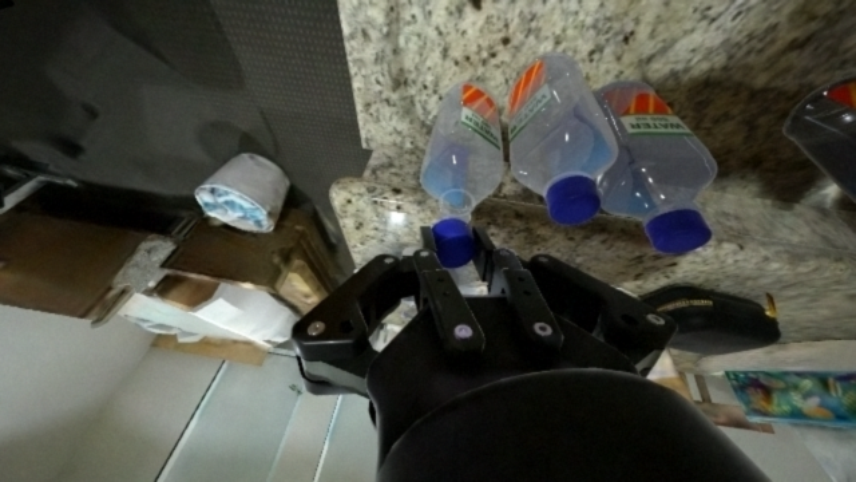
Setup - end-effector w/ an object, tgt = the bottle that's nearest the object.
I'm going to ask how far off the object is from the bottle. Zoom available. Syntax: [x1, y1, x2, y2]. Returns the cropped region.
[370, 170, 510, 310]
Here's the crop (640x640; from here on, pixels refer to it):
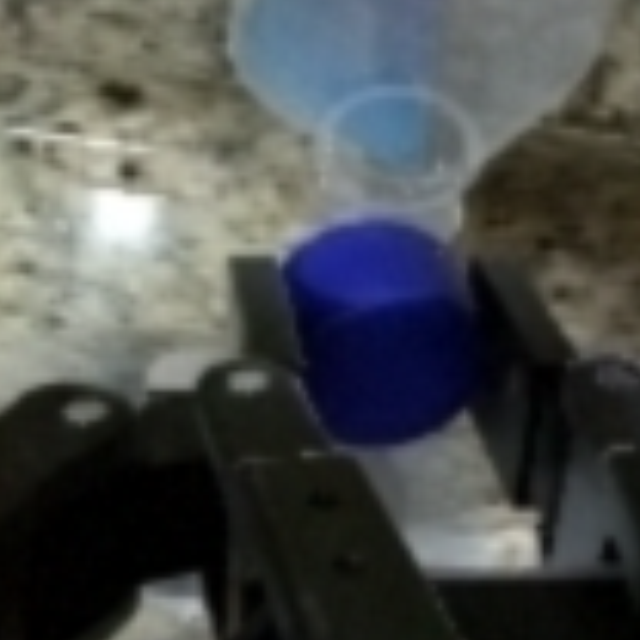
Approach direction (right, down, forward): [0.14, -0.81, 0.57]
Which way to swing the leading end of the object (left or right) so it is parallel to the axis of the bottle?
Right
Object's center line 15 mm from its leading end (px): (379, 366)
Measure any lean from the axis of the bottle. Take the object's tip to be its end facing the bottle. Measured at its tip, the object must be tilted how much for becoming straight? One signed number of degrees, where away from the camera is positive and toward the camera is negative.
-17°
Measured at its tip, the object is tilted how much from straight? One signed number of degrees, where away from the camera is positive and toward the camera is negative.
+17°
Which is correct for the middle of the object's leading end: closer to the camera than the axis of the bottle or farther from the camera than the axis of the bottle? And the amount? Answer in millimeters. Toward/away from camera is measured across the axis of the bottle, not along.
Closer, 9.0 mm
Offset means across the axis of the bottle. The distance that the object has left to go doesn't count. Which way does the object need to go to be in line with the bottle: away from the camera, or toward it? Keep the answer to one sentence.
It needs to go away from the camera.
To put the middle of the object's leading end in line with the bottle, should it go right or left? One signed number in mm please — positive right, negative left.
2.0
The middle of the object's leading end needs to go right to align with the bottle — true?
Yes
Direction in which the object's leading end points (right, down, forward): [-0.06, -0.62, 0.78]
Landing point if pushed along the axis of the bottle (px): (380, 177)
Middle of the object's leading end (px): (366, 303)
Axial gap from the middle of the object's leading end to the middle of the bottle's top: 26.4 mm
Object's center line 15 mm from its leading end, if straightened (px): (356, 385)
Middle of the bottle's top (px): (388, 213)
